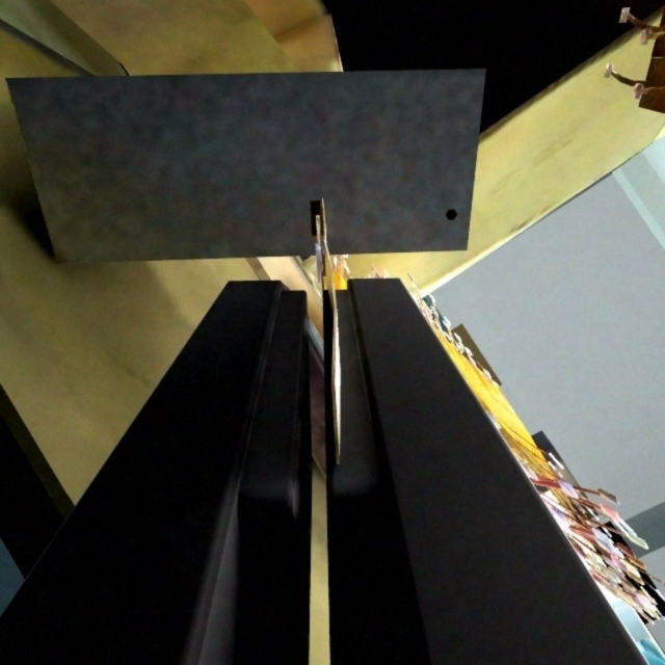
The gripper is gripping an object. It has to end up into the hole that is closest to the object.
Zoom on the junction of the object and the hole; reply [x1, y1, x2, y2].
[260, 170, 370, 280]
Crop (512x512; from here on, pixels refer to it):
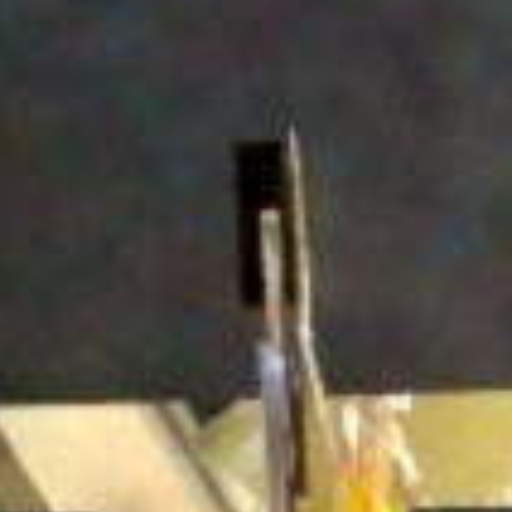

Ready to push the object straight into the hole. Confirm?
Not yet. Tilt the object's rear end 4 degrees down in the image, pivoting on its leading end. Move the object 2.0 mm up in the image. Then slide it straight in.

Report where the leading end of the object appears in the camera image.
(272, 270)

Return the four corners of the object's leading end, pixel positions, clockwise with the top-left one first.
(260, 210), (277, 209), (284, 328), (268, 329)

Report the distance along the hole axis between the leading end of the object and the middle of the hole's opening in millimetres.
Unclear from nearly end-on: about 0 to 9 mm. A look from the side would settle it.

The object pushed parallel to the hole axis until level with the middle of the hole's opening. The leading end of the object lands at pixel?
(271, 258)
